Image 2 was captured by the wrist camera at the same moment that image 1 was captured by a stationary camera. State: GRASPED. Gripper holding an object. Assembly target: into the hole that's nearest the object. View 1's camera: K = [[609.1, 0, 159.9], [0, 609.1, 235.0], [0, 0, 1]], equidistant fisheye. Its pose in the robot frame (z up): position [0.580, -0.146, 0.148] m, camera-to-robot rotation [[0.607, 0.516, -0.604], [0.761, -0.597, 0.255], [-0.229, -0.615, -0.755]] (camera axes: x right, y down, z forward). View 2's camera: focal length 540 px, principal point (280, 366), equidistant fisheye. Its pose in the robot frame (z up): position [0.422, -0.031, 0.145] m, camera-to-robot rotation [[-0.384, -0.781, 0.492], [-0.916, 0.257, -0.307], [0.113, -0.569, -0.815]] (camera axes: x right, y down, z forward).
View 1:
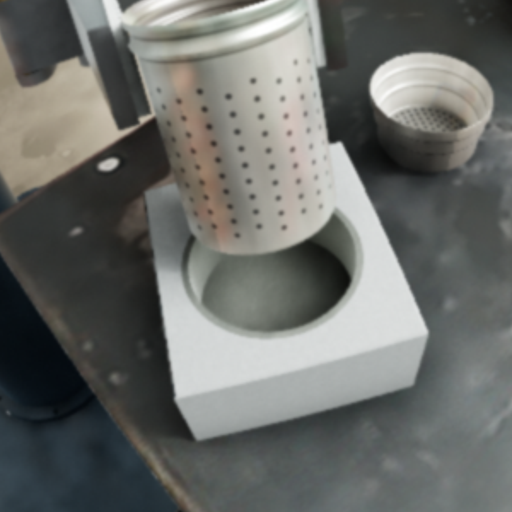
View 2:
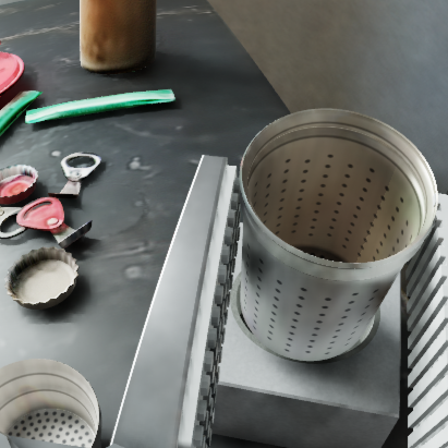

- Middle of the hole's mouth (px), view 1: (271, 257)
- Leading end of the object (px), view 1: (263, 212)
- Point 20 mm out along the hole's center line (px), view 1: (263, 203)
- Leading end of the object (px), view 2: (305, 301)
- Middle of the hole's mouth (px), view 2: (306, 301)
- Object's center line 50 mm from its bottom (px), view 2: (339, 189)
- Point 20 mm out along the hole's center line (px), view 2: (317, 251)
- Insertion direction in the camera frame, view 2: [-0.11, 0.57, 0.81]
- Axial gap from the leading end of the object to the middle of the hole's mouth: 8.3 mm
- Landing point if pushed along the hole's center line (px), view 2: (301, 320)
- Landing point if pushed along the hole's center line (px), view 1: (266, 233)
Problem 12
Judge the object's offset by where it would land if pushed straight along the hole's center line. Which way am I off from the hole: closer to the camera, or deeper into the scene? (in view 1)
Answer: Deeper into the scene.
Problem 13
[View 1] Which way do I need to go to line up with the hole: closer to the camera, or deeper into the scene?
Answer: Closer to the camera.
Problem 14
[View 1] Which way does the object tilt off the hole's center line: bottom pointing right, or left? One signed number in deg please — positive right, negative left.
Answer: 3
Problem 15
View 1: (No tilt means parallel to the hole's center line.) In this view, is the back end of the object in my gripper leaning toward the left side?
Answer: Yes
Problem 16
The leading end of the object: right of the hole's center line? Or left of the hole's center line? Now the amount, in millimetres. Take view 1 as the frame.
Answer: Left, 0.4 mm
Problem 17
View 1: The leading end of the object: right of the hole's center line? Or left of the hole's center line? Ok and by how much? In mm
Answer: Left, 0.4 mm
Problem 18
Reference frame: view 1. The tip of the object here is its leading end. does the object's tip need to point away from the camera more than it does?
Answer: yes
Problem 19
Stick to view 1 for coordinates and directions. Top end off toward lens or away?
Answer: away
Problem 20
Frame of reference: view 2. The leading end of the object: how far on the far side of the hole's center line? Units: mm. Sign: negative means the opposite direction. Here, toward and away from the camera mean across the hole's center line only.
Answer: -7.7
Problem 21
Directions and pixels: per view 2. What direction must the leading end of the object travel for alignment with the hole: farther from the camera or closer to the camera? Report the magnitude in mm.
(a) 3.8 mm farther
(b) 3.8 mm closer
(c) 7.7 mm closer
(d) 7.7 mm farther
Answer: d
